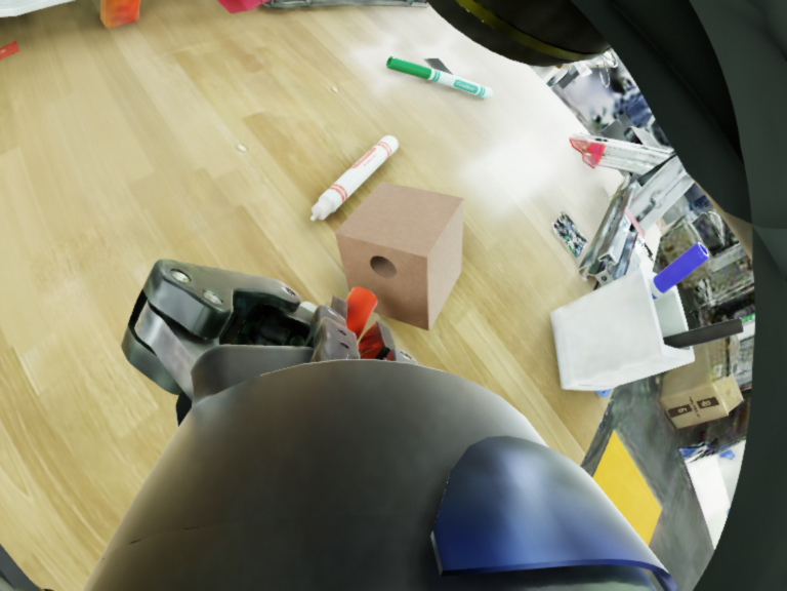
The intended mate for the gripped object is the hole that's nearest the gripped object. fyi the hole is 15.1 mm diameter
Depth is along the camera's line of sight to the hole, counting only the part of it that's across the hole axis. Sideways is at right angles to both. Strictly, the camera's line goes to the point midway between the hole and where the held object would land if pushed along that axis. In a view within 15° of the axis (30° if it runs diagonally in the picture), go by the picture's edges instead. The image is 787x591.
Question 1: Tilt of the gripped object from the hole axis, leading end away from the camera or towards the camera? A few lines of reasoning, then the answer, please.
Leading end at (364, 295)
10 mm back along its center line: (356, 311)
If it were straight, that would be at (354, 309)
The difference has a component of 1.0 px away from the camera
At about 1.01 px/mm, that's 1.0 / 1.01 = 1.0 mm
Its back end leans asin(1.0 / 10) = 6° that way, so its leading end points towards the camera
Answer: towards
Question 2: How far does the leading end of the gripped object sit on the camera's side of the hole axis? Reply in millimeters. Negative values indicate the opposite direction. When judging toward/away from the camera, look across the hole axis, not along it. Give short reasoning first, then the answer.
Leading end at (364, 295), hole at (383, 267)
Gap along the axis ≈ 14.5 mm
Pushed straight in, it lands at (378, 276)
Its miss has a component of 10.0 px away from the camera
Scale that way ≈ 1.16 px/mm
Offset = 10.0 / 1.16 = 8.6 mm
Answer: -8.6
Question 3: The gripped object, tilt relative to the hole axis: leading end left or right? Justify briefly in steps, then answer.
Leading end at (364, 295)
10 mm back along its center line: (356, 311)
If it were straight, that would be at (354, 309)
The difference has a component of 2.2 px right
At about 2.04 px/mm, that's 2.2 / 2.04 = 1.1 mm
Its back end leans asin(1.1 / 10) = 6° that way, so its leading end points left
Answer: left
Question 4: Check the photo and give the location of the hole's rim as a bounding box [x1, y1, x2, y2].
[370, 255, 396, 278]
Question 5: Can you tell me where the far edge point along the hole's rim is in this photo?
(378, 274)
